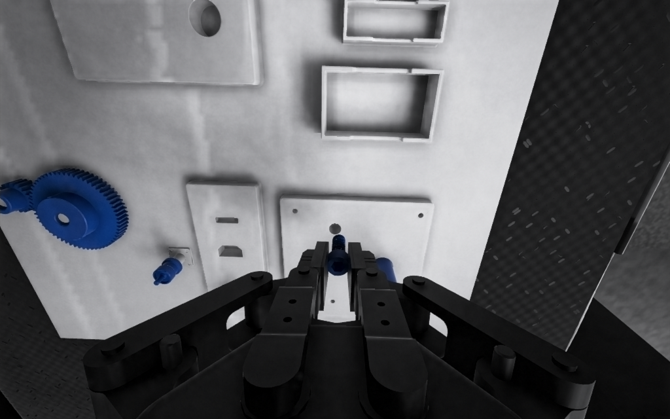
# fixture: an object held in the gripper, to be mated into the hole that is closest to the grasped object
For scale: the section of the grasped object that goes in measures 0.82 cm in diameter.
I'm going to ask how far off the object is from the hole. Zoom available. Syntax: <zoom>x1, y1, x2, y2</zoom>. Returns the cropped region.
<zoom>290, 180, 390, 280</zoom>
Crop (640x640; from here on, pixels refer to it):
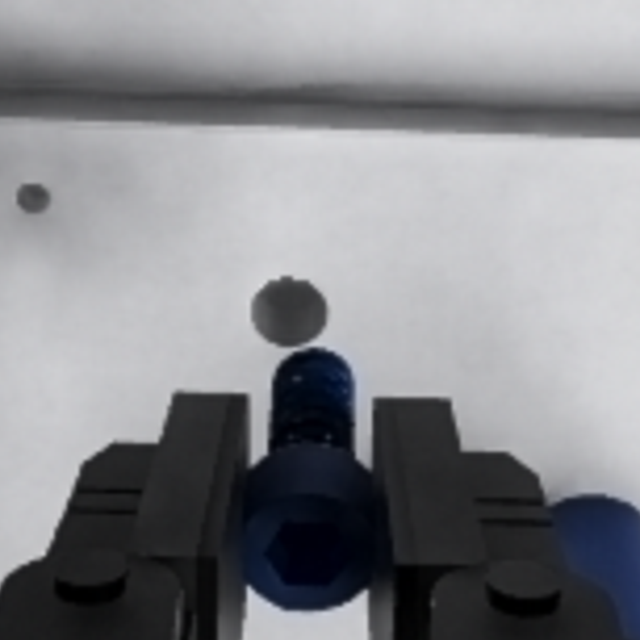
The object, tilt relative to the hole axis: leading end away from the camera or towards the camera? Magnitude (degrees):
1 degree towards
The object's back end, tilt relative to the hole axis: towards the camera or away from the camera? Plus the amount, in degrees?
1 degree away
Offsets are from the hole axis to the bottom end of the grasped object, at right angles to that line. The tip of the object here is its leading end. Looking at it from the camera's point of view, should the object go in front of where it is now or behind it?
behind
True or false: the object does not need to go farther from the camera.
False
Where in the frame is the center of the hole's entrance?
(288, 313)
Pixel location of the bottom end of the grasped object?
(313, 381)
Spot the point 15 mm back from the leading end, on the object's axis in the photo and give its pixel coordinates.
(310, 466)
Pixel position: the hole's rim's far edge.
(287, 346)
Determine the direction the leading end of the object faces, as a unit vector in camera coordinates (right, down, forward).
[0.03, -0.43, 0.90]
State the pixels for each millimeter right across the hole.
8.6
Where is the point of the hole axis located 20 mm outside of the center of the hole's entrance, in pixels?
(284, 403)
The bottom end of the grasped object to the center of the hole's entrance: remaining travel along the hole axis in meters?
0.0257 m
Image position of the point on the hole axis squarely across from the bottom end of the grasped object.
(283, 433)
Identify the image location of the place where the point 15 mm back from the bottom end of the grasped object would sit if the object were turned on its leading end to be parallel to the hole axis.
(311, 464)
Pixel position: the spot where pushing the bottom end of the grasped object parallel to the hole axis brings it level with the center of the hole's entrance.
(315, 266)
